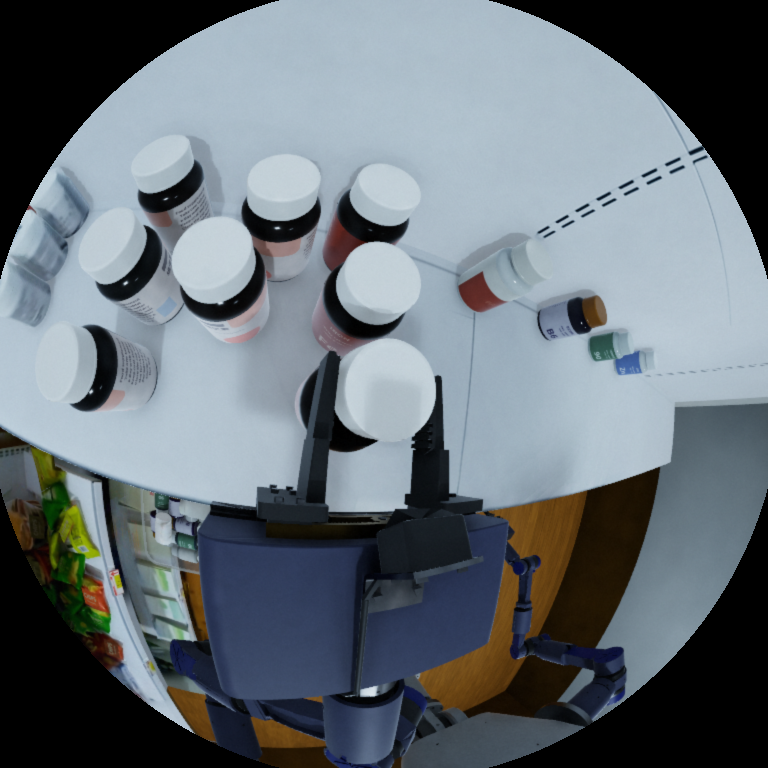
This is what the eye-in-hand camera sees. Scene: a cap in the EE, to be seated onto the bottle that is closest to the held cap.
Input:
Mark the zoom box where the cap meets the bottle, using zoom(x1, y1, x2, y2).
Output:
zoom(290, 300, 490, 500)
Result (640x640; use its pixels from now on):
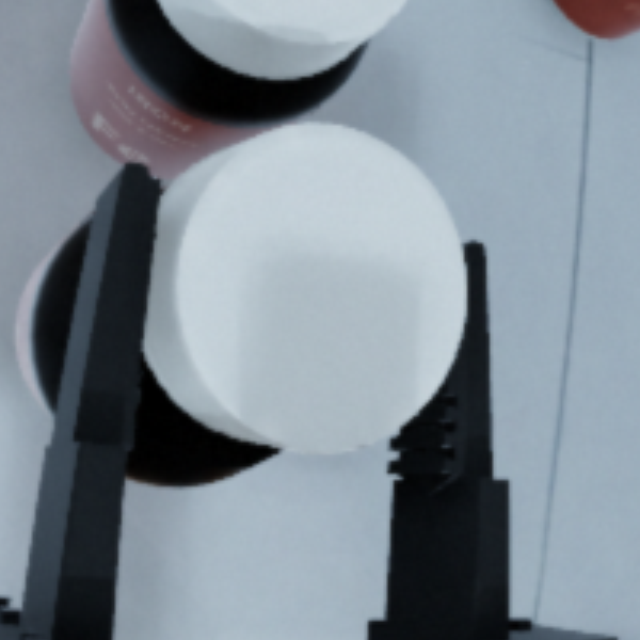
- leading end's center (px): [278, 291]
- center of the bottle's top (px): [225, 340]
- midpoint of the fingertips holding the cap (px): [298, 225]
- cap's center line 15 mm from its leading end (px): [321, 288]
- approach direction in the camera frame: [-0.35, 0.06, 0.93]
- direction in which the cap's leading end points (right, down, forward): [-0.44, 0.06, 0.90]
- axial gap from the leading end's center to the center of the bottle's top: 3.7 mm
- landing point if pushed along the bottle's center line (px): [270, 292]
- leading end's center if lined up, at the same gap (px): [231, 340]
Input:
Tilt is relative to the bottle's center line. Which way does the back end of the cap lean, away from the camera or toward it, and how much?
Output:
Away from the camera, 5 degrees.
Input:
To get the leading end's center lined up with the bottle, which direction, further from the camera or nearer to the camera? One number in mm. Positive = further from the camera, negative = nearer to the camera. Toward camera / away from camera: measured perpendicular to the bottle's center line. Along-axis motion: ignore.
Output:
-7.9
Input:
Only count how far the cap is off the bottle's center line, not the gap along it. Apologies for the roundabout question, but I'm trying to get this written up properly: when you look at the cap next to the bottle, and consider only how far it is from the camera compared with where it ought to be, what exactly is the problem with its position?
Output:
It's too far from the camera
